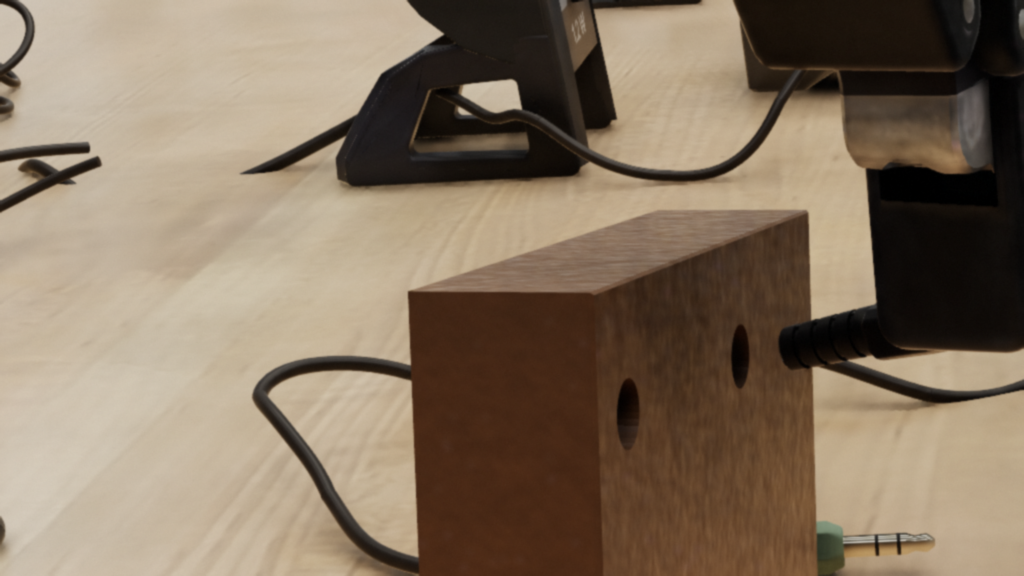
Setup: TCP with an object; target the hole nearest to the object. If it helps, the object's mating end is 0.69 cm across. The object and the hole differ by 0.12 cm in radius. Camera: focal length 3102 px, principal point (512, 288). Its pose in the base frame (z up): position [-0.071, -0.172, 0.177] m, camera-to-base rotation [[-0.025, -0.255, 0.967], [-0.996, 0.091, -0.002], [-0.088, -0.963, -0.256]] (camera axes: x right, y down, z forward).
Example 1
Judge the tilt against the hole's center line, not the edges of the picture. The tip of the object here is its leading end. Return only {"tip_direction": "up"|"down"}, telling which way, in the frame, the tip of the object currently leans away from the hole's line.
{"tip_direction": "down"}
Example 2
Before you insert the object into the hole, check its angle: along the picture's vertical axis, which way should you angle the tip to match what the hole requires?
Up
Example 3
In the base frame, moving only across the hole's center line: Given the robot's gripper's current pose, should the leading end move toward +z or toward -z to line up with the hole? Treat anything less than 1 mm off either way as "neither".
-z
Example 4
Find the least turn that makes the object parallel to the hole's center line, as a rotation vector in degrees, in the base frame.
[15, -6, 10]
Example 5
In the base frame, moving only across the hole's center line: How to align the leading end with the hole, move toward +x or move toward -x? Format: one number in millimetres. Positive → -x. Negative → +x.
-2
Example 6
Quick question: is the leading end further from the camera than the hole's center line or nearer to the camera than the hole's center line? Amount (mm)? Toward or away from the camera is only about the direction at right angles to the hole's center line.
nearer, 2 mm
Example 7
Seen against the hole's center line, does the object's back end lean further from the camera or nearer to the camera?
nearer
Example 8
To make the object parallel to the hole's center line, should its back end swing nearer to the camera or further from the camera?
further
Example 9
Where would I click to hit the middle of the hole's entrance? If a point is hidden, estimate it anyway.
(740, 356)
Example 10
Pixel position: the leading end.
(788, 349)
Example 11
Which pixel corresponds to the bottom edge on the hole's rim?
(739, 389)
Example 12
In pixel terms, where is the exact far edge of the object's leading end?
(799, 348)
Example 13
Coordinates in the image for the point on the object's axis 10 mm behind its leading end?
(850, 335)
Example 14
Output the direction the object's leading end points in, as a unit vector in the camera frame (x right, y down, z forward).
[-0.81, 0.21, 0.55]
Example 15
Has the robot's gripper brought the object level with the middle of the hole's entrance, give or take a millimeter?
no
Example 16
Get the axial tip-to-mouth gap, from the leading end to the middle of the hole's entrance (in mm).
8 mm
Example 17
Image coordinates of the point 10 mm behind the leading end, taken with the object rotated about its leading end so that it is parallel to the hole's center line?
(857, 350)
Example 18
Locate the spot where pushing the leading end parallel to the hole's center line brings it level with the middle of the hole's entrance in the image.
(735, 348)
